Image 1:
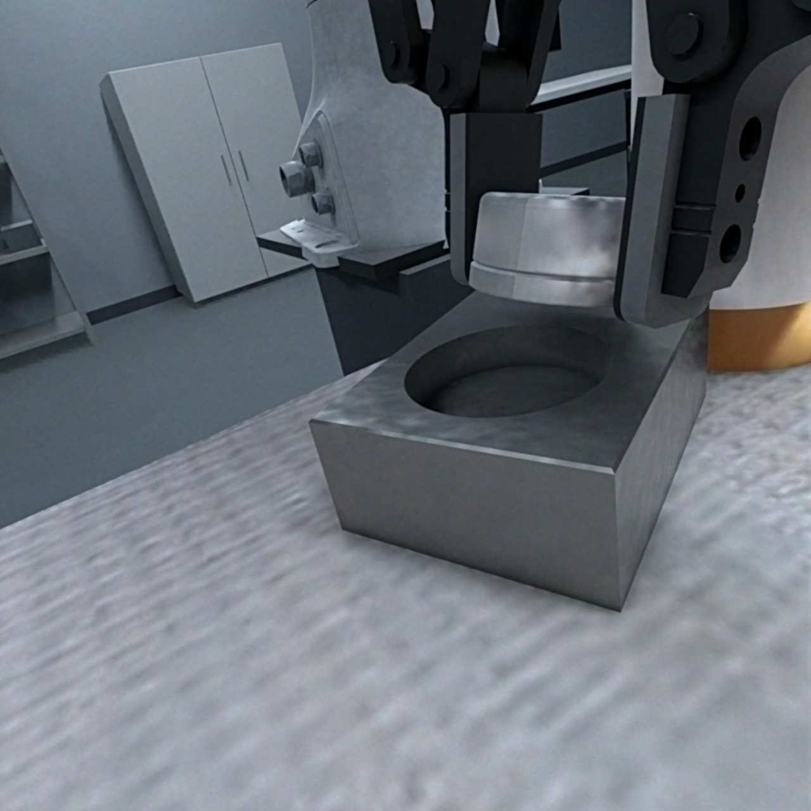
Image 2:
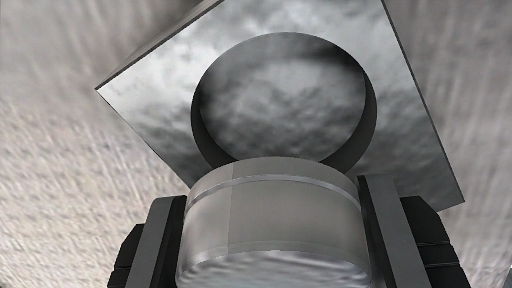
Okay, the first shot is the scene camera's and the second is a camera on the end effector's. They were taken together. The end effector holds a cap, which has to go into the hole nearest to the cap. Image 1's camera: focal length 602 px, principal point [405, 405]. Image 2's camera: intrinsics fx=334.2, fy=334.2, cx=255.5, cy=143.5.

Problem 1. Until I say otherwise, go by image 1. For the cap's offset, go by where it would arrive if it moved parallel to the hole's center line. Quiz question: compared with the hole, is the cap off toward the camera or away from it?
Away from it

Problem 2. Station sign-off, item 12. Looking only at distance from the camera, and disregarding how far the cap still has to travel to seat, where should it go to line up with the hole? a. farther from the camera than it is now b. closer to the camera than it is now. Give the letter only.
b

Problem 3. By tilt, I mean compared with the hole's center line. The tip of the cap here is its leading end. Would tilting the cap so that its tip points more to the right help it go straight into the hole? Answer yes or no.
yes

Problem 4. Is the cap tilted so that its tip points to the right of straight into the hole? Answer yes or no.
no

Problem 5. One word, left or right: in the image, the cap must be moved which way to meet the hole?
left

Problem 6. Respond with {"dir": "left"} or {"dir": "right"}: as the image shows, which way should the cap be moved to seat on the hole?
{"dir": "left"}

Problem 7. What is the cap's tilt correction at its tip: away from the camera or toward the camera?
The tip needs 10° away from the camera.

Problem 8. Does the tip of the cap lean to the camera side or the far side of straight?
It leans to the camera side, by 10°.

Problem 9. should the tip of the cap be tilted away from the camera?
yes
